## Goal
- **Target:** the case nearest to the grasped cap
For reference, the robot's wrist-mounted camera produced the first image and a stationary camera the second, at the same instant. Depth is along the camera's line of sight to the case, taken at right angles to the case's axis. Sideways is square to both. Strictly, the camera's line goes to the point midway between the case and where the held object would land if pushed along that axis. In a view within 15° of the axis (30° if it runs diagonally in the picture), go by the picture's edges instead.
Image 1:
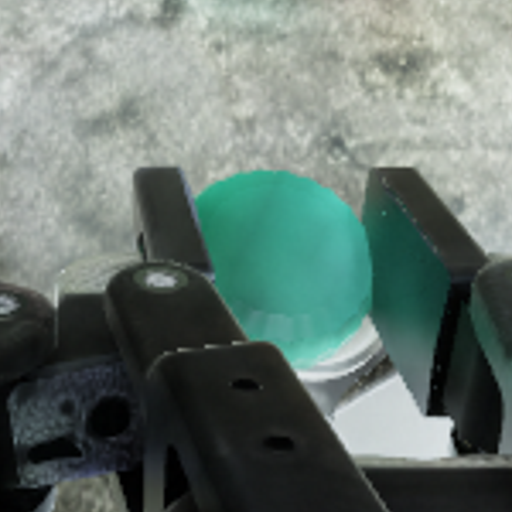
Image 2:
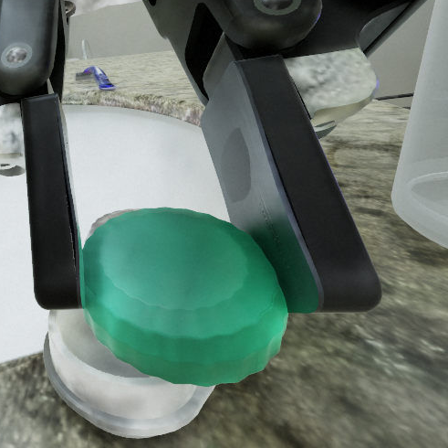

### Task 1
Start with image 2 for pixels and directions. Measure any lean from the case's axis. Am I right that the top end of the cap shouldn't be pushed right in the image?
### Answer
No
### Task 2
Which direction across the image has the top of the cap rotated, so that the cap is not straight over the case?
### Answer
Left
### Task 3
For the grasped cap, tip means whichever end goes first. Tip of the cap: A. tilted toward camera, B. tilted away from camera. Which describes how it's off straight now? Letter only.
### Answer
B
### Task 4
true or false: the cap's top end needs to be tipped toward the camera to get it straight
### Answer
false
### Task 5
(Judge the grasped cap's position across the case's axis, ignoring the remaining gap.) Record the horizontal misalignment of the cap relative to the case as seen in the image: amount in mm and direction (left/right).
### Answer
9 mm right
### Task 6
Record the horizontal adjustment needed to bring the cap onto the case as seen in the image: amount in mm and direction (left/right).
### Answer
9 mm left
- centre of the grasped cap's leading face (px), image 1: [264, 278]
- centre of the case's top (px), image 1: [315, 289]
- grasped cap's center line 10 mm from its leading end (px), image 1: [278, 249]
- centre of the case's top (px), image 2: [118, 321]
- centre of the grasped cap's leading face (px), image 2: [169, 295]
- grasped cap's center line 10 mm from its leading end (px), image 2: [167, 255]
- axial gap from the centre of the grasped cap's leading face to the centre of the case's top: 7 mm
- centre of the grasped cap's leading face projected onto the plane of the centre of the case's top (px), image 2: [168, 326]
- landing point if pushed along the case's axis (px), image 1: [260, 288]
